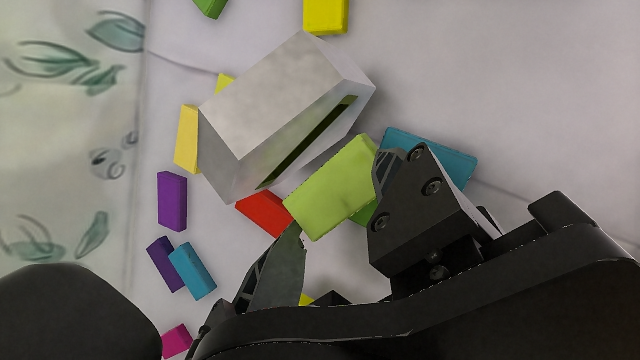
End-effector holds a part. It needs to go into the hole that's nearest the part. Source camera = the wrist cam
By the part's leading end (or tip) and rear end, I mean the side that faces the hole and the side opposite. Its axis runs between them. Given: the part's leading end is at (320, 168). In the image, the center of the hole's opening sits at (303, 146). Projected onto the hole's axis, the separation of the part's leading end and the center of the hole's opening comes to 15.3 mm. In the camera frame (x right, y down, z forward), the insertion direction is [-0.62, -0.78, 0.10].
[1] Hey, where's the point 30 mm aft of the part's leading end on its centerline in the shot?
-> (354, 211)
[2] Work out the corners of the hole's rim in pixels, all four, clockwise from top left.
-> (338, 103), (349, 104), (275, 178), (260, 184)
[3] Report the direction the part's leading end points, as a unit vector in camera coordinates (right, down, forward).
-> [-0.62, -0.78, 0.08]
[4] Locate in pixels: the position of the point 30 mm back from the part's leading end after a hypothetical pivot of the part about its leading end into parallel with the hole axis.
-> (354, 211)
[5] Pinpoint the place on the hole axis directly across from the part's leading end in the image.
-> (320, 167)
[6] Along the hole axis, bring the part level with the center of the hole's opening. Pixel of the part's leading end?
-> (303, 147)
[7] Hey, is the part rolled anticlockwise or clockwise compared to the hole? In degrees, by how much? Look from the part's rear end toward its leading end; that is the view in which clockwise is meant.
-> clockwise, 1 degree
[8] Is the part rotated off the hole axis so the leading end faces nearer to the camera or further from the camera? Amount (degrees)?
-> nearer, 2 degrees
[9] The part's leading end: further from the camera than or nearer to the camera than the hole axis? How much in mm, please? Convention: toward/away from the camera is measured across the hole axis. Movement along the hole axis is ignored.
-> Hard to tell from this view: probably between 4.0 mm nearer and 7.0 mm further. I'd look again from closer, or from another side.
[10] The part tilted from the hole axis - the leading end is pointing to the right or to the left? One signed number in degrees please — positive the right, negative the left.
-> 0
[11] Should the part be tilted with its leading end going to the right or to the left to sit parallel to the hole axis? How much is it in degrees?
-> 0 degrees
